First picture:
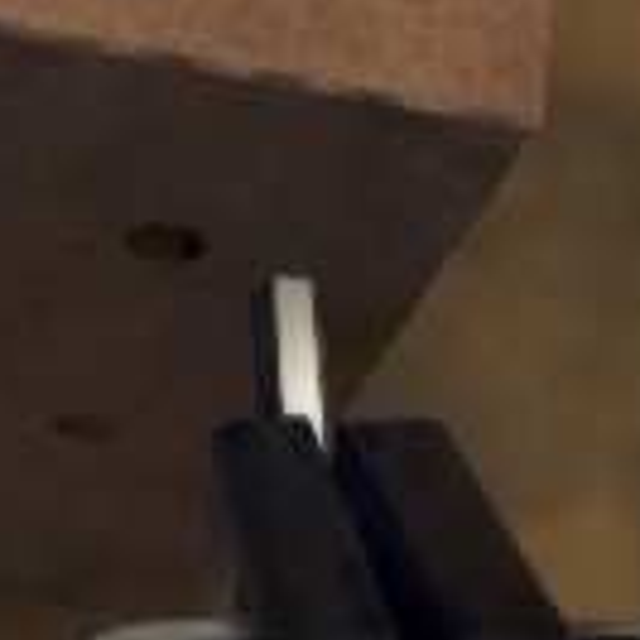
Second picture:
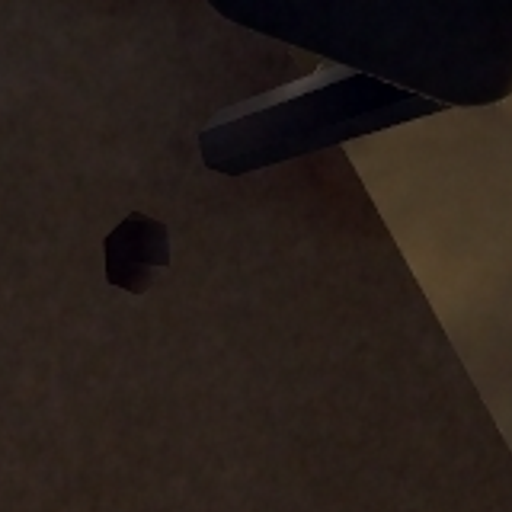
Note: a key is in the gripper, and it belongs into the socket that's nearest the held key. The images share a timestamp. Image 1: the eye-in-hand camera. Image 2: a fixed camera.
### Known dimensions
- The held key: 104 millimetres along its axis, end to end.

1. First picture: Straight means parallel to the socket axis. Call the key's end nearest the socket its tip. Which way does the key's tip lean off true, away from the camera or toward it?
Away
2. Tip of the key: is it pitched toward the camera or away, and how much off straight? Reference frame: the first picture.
Away, 12°
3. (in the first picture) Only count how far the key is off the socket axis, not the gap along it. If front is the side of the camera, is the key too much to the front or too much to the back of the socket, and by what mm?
Too much to the front, 2.8 mm.
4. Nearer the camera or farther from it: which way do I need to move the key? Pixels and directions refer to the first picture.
Farther from it.
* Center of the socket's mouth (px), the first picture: (164, 243)
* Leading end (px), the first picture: (285, 293)
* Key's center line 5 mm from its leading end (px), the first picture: (289, 347)
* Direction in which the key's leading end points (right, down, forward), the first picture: [0.04, -0.80, 0.60]
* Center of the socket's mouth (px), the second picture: (137, 253)
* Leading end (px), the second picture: (223, 144)
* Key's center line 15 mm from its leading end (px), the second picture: (345, 101)
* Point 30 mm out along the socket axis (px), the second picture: (397, 298)
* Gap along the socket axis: 4.4 mm
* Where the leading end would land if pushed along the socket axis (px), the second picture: (189, 142)
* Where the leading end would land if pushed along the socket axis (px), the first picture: (291, 241)
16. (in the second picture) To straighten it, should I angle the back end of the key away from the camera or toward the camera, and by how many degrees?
Away from the camera, 6 degrees
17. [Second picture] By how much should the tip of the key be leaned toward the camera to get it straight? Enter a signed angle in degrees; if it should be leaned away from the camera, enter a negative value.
6°
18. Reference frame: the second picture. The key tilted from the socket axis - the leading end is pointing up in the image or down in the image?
Down
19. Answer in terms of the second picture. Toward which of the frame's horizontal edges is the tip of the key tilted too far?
Toward the bottom edge
